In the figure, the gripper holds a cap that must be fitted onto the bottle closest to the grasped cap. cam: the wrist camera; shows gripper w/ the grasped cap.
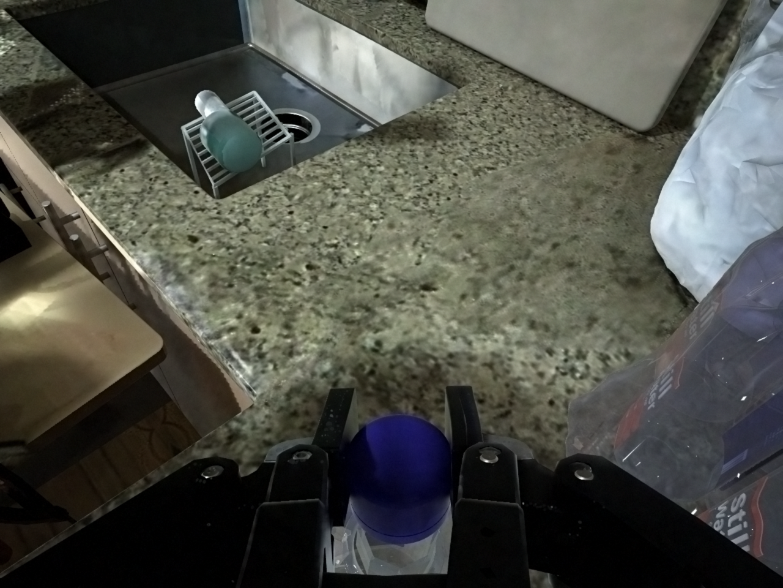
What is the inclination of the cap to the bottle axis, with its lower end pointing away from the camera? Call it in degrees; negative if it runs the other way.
-11.7
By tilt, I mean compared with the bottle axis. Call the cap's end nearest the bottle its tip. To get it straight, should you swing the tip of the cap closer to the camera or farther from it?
farther
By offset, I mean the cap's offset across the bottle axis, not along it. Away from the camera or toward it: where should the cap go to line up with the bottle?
Toward it
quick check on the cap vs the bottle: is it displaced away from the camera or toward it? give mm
away from the camera, 7.0 mm
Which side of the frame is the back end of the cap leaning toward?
Left
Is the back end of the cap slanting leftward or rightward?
It slants leftward.
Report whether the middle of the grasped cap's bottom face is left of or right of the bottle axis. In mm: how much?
2.2 mm left
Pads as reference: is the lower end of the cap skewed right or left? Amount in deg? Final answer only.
0.9° left
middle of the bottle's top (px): [399, 528]
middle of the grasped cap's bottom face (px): [400, 495]
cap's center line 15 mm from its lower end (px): [399, 463]
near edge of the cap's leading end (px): [384, 542]
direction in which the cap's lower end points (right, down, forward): [0.02, 0.81, 0.59]
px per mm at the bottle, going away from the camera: 3.6
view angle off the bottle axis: 16.5°
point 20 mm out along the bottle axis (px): [406, 505]
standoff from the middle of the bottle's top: 5.6 mm
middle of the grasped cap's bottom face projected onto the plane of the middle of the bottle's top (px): [398, 501]
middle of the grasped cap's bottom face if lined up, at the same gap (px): [400, 522]
